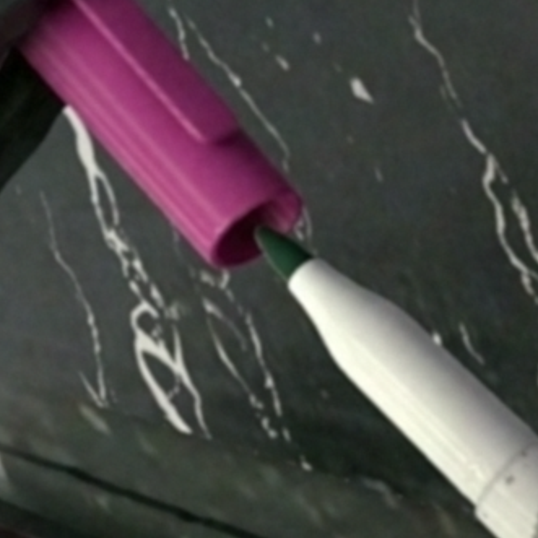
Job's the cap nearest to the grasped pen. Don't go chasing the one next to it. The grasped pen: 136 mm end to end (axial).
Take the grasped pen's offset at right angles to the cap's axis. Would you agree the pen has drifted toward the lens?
Yes

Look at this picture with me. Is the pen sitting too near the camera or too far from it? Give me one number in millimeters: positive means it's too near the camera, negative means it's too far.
+1 mm

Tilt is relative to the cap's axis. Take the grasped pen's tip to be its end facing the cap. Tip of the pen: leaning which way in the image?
Left
